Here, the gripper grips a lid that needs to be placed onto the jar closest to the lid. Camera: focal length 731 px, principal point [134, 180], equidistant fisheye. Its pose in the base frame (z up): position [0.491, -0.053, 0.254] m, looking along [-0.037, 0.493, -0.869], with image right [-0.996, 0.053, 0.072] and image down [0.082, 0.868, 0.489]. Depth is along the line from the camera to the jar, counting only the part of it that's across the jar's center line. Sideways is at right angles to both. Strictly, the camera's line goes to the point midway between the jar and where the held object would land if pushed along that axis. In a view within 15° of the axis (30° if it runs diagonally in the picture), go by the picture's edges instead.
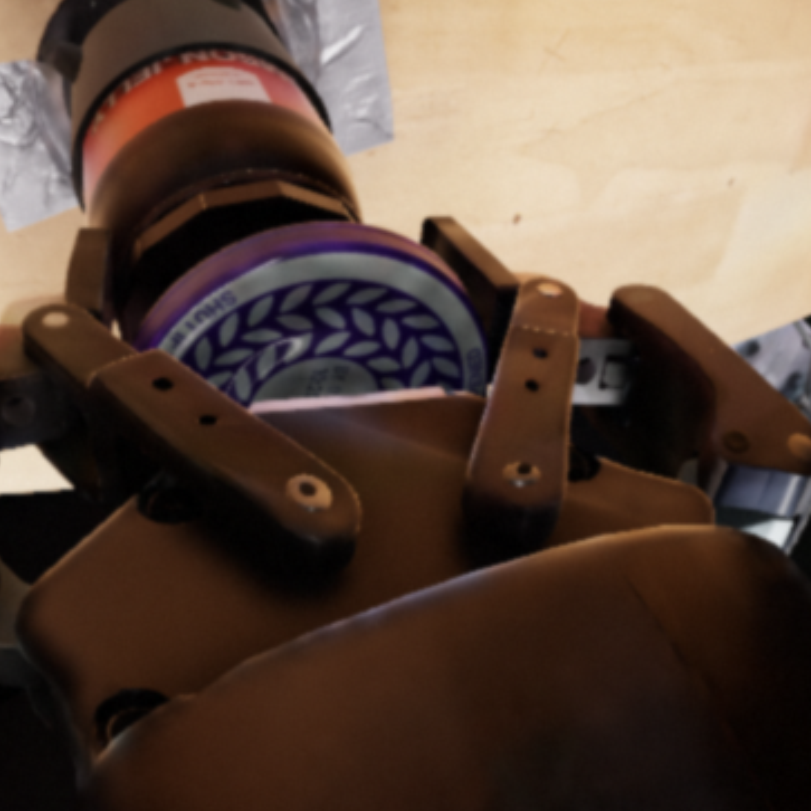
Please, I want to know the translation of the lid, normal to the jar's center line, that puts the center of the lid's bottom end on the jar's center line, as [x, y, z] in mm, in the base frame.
[3.2, 7.6, 0.0]

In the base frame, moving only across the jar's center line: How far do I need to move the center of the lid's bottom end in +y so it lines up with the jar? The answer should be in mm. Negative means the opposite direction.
7.6

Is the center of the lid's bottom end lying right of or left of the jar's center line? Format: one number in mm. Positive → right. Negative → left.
5.3

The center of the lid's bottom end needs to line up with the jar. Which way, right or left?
Left

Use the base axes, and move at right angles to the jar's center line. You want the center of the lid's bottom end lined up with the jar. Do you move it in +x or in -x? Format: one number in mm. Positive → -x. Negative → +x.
-3.2

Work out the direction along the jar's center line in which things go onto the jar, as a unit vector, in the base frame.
[0.00, 0.00, -1.00]

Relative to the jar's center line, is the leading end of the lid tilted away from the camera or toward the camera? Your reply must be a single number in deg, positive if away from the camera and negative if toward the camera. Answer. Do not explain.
11

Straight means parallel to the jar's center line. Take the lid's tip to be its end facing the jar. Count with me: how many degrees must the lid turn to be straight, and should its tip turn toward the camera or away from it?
11 degrees, toward the camera.

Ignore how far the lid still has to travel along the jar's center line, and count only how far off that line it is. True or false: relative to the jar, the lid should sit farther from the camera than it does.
True

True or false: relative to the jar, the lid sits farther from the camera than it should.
False
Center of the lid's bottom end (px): [307, 391]
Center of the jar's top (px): [253, 314]
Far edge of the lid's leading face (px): [343, 510]
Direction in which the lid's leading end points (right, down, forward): [0.00, -0.33, 0.95]
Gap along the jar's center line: 31.8 mm
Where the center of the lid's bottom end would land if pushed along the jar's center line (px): [269, 286]
